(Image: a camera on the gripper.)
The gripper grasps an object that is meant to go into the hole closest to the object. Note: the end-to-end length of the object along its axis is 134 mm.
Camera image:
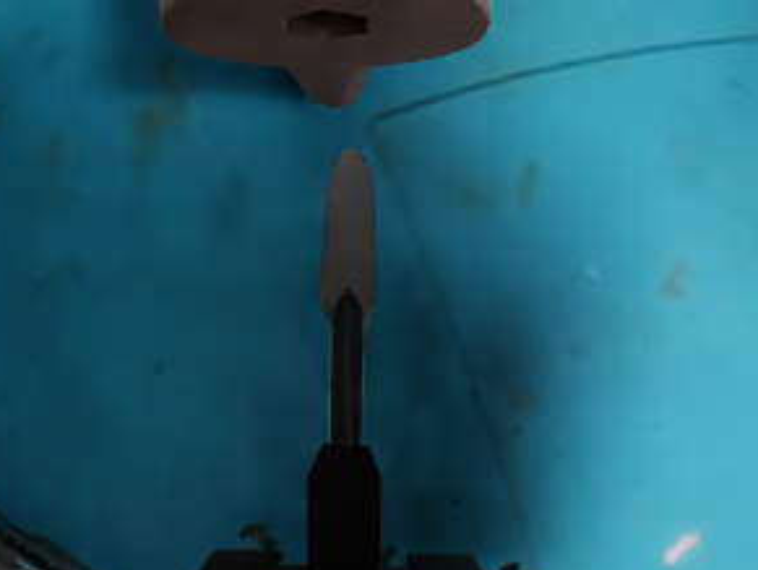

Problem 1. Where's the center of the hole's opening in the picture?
[325, 25]
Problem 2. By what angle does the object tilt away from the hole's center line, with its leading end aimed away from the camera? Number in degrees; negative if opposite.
11
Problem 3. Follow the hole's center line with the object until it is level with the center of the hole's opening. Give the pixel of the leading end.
[351, 27]
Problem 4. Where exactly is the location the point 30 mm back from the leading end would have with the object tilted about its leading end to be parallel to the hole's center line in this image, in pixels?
[348, 455]
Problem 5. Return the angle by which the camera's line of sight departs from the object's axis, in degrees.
69 deg
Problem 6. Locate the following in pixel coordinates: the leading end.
[350, 148]
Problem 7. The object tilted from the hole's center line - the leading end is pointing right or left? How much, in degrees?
Right, 1 deg
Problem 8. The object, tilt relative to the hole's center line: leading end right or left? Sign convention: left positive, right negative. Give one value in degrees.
-1
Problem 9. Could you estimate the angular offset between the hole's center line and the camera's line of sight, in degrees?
69 deg
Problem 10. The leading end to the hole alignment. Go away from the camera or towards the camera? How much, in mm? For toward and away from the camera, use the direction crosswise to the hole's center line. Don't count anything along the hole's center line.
Towards, 0.4 mm
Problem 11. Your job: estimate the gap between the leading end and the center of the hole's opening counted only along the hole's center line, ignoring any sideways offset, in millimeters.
12.6 mm
